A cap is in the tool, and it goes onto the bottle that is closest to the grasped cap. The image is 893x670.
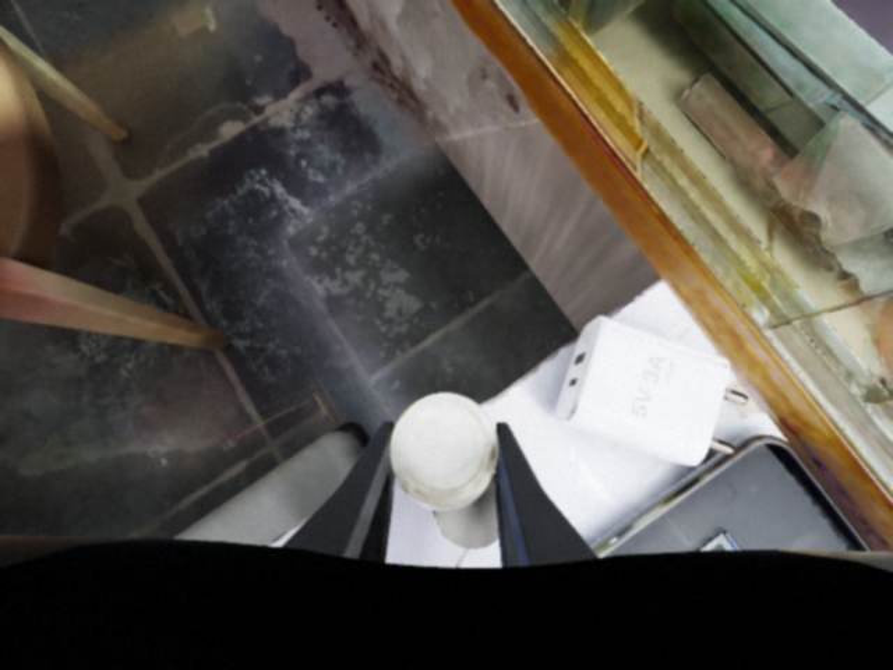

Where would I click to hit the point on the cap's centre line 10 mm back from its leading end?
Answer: [443, 448]
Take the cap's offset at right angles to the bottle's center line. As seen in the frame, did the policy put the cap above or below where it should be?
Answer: Above
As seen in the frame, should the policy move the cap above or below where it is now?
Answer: Below
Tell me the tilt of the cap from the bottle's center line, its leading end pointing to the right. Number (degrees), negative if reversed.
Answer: 1
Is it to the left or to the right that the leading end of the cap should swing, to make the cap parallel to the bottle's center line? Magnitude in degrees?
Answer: 1 degree left
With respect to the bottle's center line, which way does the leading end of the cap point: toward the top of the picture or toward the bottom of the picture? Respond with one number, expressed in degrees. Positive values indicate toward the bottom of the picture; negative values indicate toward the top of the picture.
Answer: 15
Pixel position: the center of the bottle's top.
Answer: [473, 507]
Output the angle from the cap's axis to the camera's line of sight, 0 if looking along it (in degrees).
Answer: 11
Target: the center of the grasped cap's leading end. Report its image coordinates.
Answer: [444, 455]
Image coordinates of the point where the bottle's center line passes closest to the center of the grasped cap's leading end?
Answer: [474, 510]
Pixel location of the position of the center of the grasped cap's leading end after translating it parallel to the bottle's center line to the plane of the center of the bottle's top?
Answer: [445, 454]
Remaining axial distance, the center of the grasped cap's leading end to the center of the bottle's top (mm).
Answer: Can't tell exactly when looking along the axis: about 0 to 12 mm. A side view would settle it.
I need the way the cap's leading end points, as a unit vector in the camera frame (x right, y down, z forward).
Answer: [0.03, 0.43, 0.90]
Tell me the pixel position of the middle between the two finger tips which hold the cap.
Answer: [445, 433]
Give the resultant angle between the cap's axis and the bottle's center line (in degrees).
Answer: 15
